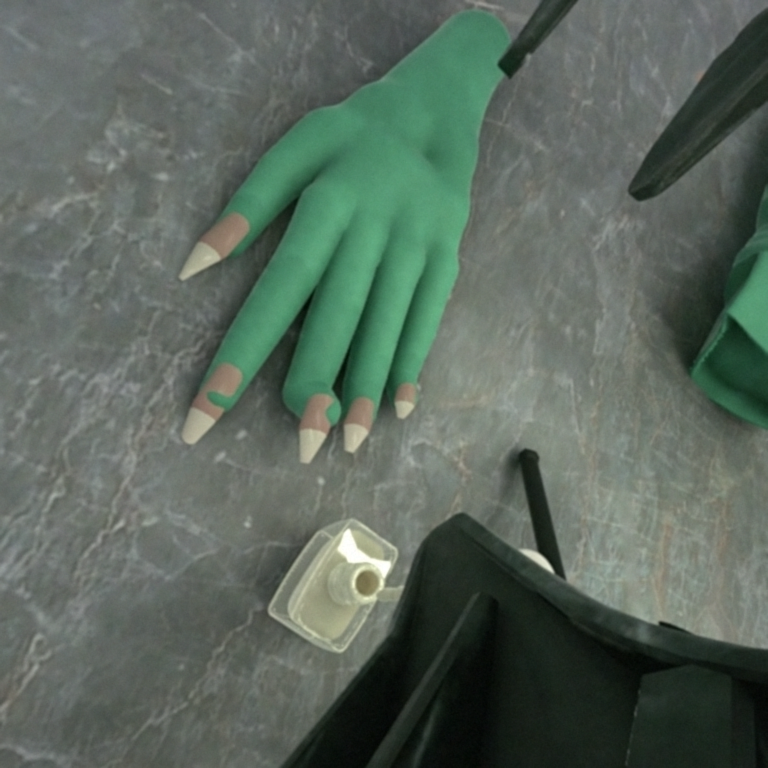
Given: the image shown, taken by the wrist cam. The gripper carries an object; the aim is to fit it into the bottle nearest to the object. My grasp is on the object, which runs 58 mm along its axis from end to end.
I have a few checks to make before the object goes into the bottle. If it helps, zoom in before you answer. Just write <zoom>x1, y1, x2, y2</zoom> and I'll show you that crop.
<zoom>340, 560, 440, 660</zoom>
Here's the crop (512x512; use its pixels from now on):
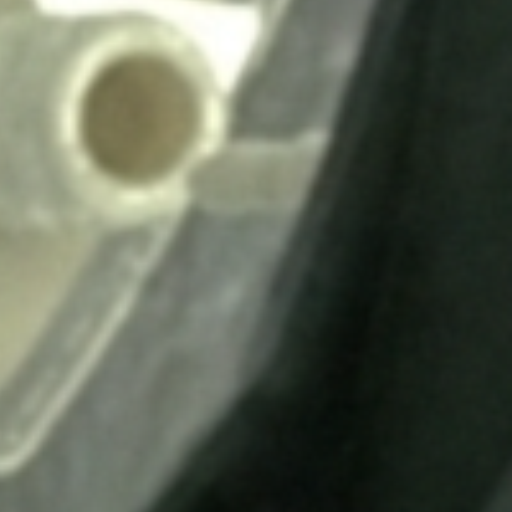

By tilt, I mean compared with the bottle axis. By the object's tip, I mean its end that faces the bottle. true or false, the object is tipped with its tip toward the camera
true

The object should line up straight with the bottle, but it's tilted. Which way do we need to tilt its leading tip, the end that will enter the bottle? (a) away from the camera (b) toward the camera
a

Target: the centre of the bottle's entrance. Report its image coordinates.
(139, 117)

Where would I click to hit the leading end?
(201, 177)

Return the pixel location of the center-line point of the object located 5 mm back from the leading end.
(250, 176)

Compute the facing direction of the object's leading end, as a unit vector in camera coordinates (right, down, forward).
[-0.51, 0.29, 0.81]

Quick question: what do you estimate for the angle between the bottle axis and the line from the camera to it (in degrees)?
25°

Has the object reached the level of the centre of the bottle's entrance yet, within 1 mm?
no

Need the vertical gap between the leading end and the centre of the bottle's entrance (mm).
7 mm

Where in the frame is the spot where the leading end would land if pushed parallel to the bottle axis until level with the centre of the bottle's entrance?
(142, 177)
